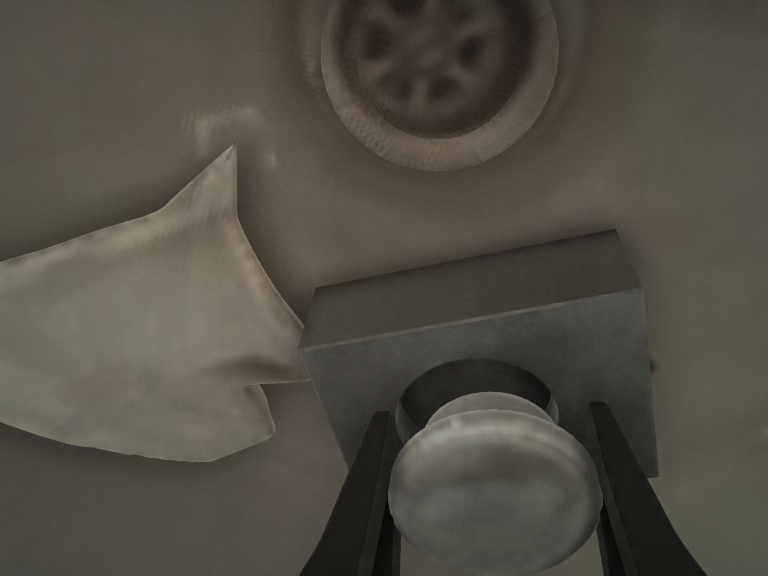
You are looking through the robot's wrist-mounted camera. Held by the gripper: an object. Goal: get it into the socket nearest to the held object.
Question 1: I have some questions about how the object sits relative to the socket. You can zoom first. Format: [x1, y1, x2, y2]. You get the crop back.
[260, 216, 620, 576]
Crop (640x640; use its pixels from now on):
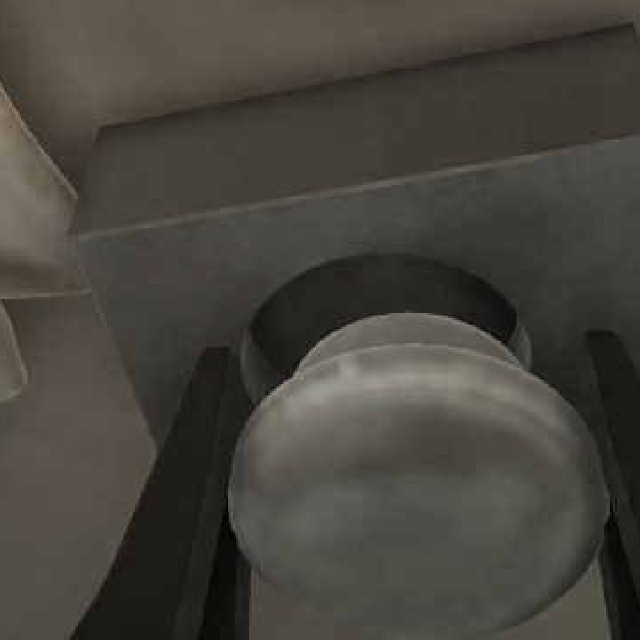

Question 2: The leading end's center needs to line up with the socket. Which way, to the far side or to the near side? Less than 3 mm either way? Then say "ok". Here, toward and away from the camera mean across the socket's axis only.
ok

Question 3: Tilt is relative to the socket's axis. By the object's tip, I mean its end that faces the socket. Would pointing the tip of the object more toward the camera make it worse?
No

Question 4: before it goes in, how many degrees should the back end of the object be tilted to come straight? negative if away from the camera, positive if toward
-4°

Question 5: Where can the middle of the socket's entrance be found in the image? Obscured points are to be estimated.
(383, 365)

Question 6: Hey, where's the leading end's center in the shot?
(409, 411)

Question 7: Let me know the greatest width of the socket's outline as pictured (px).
290 px

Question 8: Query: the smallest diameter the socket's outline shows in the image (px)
212 px

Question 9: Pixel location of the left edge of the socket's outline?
(241, 372)

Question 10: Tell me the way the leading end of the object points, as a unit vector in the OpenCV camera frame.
[0.10, -0.48, 0.87]

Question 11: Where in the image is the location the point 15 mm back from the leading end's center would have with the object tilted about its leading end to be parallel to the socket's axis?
(417, 509)

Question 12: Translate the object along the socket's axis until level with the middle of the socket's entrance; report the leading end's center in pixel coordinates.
(404, 356)
